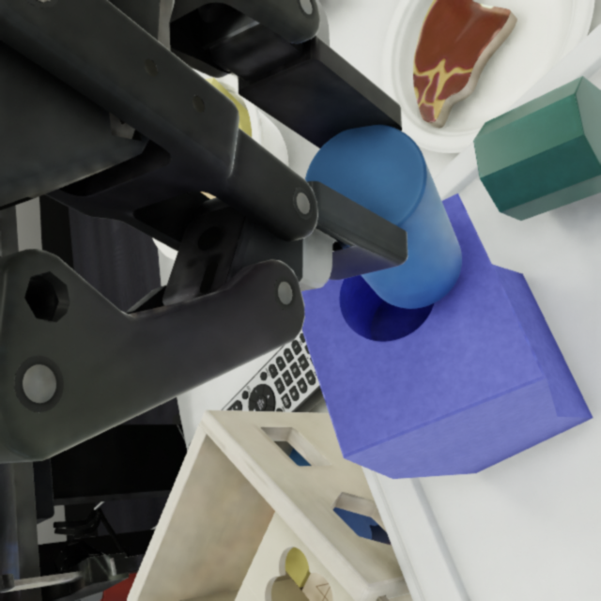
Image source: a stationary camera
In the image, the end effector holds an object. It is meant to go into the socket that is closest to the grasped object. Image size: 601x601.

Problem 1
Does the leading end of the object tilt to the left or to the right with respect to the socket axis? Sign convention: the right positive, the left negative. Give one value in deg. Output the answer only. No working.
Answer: -1.8

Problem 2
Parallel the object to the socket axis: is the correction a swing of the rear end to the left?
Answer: Yes

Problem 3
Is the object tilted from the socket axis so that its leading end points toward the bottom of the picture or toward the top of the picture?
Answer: Up

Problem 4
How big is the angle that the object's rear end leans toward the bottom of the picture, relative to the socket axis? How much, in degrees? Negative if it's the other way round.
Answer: 3.2

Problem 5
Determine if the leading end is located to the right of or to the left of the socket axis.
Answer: Right

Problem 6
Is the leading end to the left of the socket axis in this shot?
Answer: No

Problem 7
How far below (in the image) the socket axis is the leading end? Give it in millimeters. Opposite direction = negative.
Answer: -8.3

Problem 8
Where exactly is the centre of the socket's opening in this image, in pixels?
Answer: (386, 293)

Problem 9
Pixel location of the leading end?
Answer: (413, 263)

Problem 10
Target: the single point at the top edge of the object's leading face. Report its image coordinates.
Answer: (410, 218)

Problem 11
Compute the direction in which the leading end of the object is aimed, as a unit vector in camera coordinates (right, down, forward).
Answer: [0.34, 0.28, 0.90]

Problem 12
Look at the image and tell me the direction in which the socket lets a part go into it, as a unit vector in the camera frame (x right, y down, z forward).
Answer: [0.36, 0.32, 0.87]

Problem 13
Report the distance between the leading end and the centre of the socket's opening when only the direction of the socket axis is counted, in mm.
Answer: 1.6 mm

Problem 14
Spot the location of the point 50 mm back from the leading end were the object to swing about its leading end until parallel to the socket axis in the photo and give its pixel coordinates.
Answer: (367, 187)

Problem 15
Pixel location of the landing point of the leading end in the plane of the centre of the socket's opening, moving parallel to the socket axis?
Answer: (414, 264)
